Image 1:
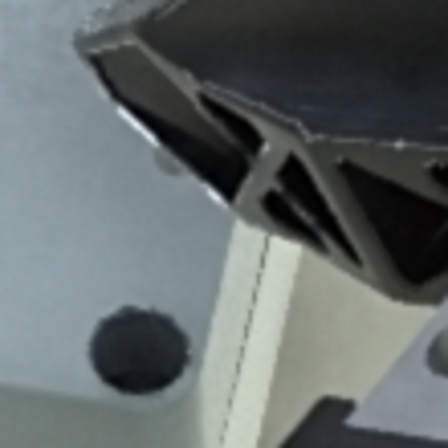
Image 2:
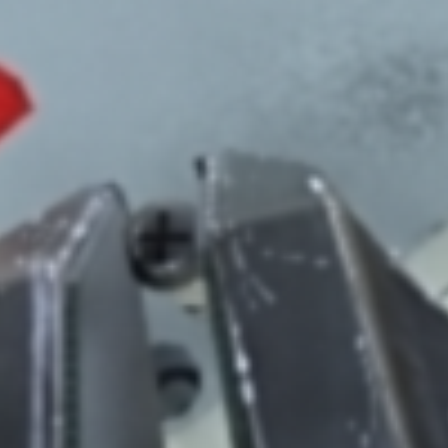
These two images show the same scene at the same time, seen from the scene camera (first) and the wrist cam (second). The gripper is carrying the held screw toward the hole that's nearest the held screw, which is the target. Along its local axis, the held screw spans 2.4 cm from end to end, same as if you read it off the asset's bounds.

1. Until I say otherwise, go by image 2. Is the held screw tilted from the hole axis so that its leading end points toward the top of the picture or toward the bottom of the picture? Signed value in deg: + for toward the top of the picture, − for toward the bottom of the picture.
5
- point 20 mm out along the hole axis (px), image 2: [120, 329]
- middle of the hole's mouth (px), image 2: [162, 381]

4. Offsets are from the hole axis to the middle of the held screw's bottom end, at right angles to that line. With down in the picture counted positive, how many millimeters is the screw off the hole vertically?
-3.2 mm
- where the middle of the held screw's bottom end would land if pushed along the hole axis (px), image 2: [233, 346]
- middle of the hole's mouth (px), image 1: [138, 349]
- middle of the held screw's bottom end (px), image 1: [177, 159]
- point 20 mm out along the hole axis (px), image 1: [138, 211]
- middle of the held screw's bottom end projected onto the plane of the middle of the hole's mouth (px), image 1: [177, 272]
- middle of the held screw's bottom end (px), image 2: [208, 301]

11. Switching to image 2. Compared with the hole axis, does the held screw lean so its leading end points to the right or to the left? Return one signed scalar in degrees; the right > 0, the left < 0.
-1

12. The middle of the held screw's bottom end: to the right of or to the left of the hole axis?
right

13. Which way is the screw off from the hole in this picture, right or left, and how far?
Right, 7.5 mm

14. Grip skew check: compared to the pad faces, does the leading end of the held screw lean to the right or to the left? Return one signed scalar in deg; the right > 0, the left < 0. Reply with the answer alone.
1
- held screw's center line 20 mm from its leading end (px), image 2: [172, 250]
